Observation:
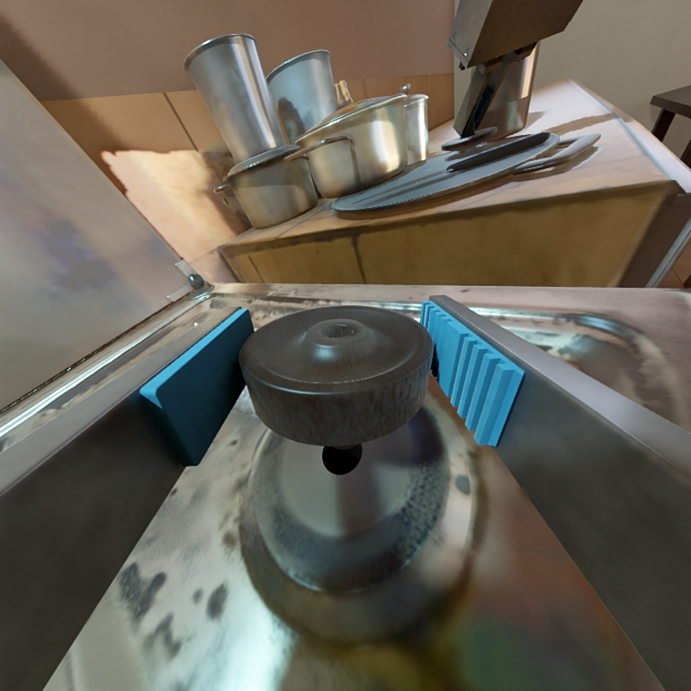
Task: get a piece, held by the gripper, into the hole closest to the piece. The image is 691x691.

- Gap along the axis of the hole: 14.3 mm
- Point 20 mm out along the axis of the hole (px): (328, 433)
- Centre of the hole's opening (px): (341, 451)
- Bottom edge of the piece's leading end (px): (343, 451)
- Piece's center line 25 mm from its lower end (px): (340, 394)

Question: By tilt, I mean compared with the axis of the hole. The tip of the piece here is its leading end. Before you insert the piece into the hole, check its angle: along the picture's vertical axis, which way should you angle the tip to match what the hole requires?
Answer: Up
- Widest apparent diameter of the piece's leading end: 32 px
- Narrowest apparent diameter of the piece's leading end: 27 px
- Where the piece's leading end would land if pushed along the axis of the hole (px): (352, 449)
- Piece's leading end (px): (344, 436)

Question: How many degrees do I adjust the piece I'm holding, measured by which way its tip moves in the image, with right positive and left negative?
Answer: 13°
